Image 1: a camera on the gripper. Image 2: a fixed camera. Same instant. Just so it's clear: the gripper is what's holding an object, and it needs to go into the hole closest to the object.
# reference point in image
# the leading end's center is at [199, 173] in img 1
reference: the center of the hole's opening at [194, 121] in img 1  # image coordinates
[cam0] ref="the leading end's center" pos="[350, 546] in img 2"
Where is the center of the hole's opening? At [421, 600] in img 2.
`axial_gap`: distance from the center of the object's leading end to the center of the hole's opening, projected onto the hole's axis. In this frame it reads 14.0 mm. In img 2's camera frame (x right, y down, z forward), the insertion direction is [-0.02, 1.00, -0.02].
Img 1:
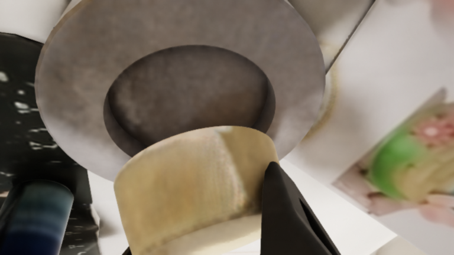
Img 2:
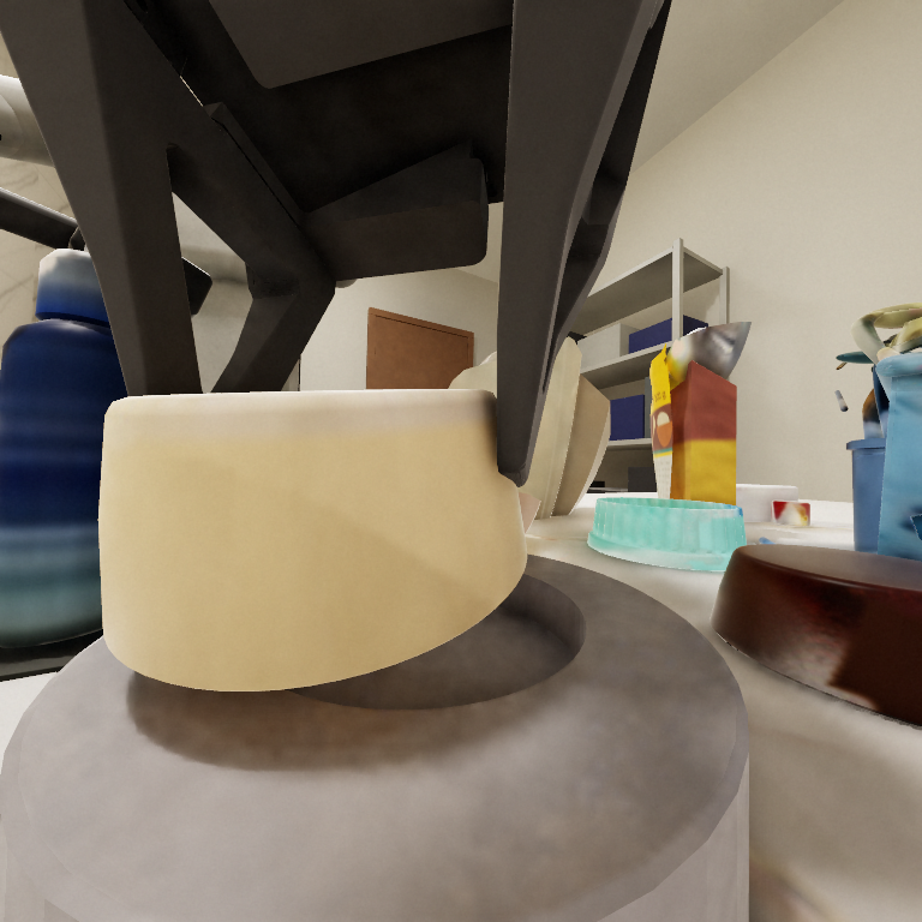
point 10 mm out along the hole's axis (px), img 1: [196, 139]
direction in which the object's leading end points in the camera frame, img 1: [-0.28, -0.79, 0.54]
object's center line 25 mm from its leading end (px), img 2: [337, 412]
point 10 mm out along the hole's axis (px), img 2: [422, 554]
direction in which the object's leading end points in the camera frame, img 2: [0.03, 0.98, 0.19]
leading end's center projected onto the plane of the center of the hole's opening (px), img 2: [348, 621]
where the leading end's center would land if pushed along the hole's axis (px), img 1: [196, 147]
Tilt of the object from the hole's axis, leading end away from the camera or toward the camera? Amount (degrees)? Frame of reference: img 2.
away, 11.5 degrees
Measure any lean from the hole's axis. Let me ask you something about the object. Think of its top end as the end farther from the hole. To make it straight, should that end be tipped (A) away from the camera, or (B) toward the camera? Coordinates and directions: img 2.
A
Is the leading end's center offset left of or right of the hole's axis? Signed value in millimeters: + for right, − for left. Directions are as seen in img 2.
-14.4
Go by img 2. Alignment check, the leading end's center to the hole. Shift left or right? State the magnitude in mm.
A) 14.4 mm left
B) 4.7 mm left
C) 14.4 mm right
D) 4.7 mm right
C
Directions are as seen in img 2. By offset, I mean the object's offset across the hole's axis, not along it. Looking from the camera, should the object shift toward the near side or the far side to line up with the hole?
Far side
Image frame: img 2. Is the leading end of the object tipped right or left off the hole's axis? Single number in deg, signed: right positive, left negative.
5.1
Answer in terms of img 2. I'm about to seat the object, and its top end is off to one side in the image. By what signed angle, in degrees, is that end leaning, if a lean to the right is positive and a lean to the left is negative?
-5.1°
